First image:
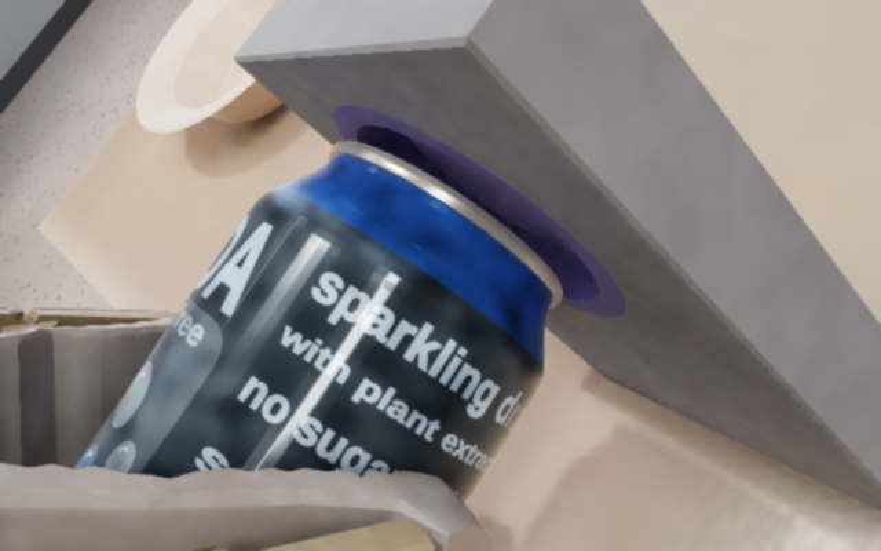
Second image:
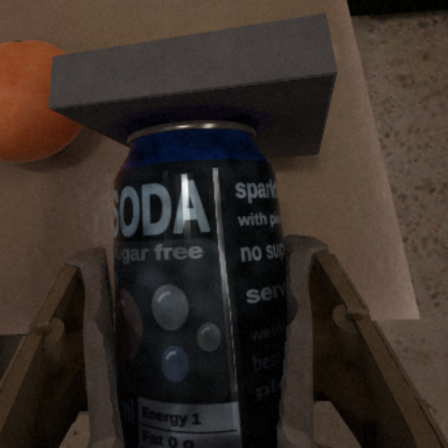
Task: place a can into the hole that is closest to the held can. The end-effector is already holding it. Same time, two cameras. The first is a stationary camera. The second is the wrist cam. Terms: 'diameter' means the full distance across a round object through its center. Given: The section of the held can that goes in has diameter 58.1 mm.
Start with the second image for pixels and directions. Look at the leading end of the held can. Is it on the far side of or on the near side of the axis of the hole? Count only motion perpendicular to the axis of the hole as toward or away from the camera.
near side
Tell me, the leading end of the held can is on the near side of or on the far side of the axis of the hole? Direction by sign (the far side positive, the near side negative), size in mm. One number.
-5.2
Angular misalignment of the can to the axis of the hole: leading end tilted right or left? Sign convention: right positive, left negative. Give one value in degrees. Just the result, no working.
-1
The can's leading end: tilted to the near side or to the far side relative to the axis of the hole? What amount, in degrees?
1 deg to the near side
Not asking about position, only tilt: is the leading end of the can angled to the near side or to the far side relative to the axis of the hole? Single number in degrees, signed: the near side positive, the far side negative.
1
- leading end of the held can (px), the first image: (448, 221)
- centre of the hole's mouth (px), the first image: (475, 218)
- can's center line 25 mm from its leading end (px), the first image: (379, 325)
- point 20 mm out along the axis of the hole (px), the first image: (419, 297)
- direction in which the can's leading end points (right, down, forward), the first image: [0.55, -0.83, 0.13]
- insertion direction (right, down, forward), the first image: [0.57, -0.81, 0.13]
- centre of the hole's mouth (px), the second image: (191, 128)
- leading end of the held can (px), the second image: (191, 136)
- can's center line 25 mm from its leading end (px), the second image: (195, 196)
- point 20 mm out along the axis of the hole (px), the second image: (193, 174)
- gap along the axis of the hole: 4.4 mm
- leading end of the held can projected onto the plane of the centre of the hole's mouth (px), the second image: (190, 125)
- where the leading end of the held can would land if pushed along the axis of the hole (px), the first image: (461, 204)
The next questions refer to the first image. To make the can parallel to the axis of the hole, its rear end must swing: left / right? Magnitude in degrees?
1 deg left
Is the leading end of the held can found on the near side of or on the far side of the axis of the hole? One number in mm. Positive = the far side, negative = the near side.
-3.3
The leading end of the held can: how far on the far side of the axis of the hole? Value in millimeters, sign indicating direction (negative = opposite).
-3.3
